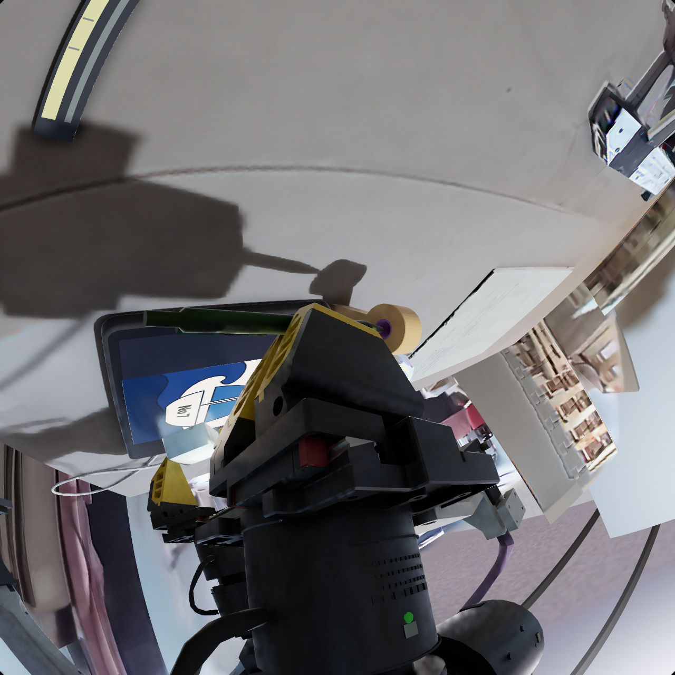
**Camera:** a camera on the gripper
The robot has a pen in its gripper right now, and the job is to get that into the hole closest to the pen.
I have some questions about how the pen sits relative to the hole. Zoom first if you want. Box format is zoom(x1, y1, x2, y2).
zoom(340, 290, 440, 390)
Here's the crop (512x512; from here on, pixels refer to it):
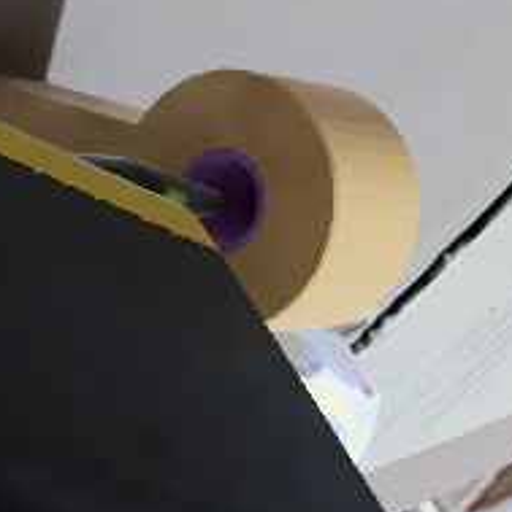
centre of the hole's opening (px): (220, 201)
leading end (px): (217, 202)
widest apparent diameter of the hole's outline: 89 px
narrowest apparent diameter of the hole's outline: 73 px
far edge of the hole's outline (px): (183, 198)
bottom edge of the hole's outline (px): (217, 245)
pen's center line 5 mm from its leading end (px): (195, 201)
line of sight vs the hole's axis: 34 deg
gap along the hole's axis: 6 mm
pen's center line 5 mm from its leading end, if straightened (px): (195, 201)
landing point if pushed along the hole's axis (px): (243, 204)
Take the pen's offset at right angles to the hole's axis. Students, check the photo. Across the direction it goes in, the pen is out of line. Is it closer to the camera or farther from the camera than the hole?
Closer
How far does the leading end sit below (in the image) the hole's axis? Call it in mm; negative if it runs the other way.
0
